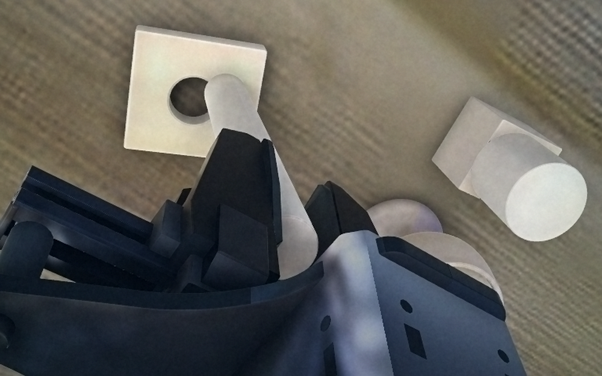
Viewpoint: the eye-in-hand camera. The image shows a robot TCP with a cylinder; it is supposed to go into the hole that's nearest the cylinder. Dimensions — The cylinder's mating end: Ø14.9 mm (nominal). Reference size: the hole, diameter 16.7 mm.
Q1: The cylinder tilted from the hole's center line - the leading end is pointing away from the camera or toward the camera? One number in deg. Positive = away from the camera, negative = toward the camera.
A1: 1

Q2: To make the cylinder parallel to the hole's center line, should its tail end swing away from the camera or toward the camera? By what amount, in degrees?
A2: 1° away

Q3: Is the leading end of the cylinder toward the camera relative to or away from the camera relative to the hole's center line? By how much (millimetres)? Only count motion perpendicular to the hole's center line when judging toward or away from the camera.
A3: 1.3 mm toward

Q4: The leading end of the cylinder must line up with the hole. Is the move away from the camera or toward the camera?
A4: Away
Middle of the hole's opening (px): x=194, y=101
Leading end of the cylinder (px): x=225, y=93
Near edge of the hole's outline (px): x=189, y=77
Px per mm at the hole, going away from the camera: 2.7
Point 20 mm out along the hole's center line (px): x=195, y=118
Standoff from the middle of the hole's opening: 1.0 mm
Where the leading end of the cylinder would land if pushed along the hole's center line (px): x=225, y=93
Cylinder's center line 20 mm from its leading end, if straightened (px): x=229, y=110
